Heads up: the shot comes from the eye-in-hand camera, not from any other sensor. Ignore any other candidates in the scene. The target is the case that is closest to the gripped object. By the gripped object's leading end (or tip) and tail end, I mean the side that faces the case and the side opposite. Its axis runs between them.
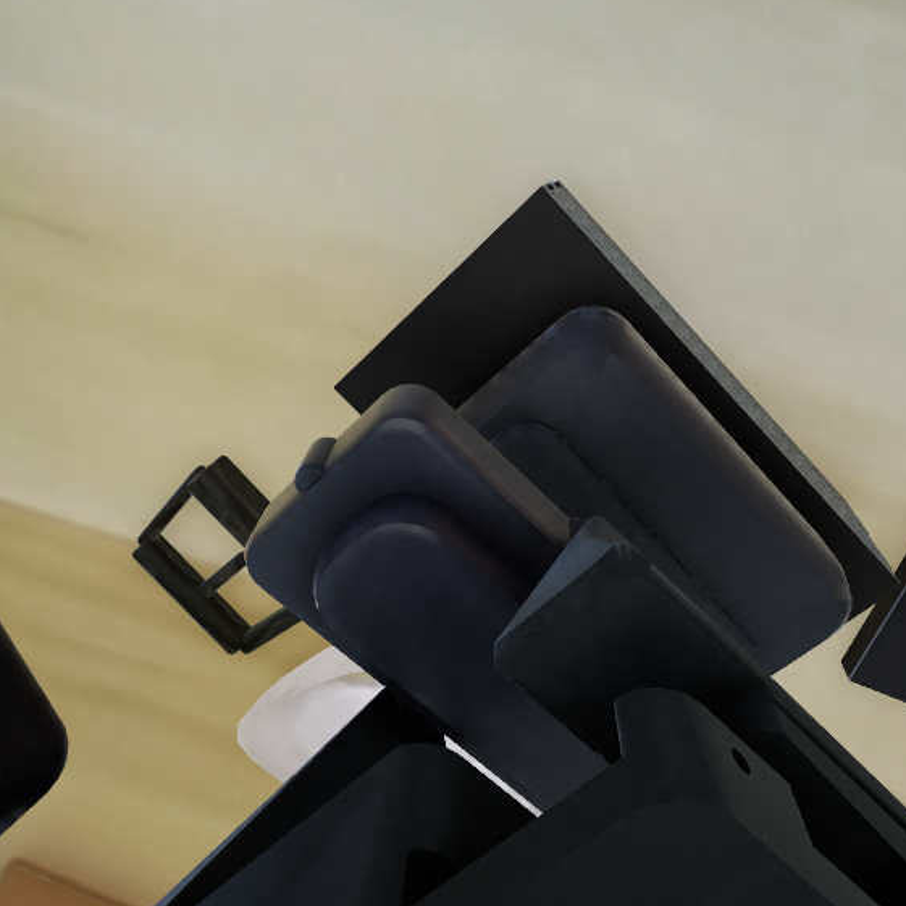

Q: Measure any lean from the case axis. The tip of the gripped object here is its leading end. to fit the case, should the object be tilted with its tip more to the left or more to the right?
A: right
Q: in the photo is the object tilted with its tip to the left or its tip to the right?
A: left
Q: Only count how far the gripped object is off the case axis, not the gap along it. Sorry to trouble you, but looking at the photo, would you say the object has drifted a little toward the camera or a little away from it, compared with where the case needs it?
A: toward
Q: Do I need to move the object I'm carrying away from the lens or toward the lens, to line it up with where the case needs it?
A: I need to move it away from the lens.
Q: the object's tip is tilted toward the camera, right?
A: yes
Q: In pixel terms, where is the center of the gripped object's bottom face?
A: (504, 605)
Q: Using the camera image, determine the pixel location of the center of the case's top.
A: (623, 567)
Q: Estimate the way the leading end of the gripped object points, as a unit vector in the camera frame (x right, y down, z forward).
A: [0.01, -0.37, 0.93]
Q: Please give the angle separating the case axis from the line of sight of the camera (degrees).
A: 28
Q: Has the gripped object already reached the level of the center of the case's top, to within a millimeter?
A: No
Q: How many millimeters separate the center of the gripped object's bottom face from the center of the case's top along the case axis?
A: 45 mm
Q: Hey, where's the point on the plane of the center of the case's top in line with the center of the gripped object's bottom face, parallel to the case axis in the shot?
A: (522, 517)
